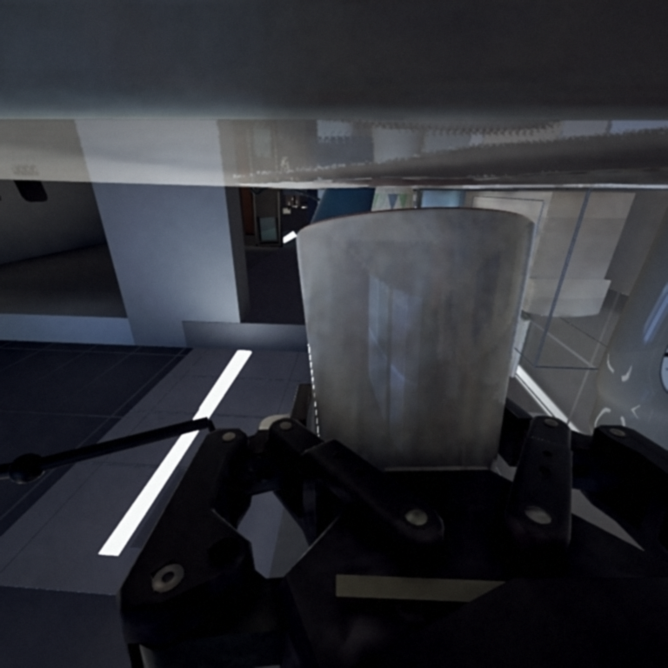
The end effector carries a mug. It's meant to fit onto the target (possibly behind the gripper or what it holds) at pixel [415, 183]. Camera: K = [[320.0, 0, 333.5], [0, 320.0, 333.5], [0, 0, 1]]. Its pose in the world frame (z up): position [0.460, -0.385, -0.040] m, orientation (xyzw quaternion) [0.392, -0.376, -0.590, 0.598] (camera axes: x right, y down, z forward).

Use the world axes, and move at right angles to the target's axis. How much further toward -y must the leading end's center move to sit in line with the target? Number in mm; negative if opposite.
1.9
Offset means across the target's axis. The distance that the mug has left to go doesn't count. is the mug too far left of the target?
yes
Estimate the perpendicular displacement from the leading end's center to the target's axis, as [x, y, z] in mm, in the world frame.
[-2.2, -1.9, 0.0]
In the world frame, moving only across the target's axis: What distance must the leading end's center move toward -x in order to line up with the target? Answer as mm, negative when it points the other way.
2.2
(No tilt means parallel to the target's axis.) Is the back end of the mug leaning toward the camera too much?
Yes
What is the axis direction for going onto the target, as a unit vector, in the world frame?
[0.00, 0.00, -1.00]
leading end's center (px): (406, 232)
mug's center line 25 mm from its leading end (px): (405, 295)
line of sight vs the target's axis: 89 deg
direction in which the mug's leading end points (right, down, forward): [-0.01, -0.99, -0.15]
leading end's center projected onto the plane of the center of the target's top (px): (411, 183)
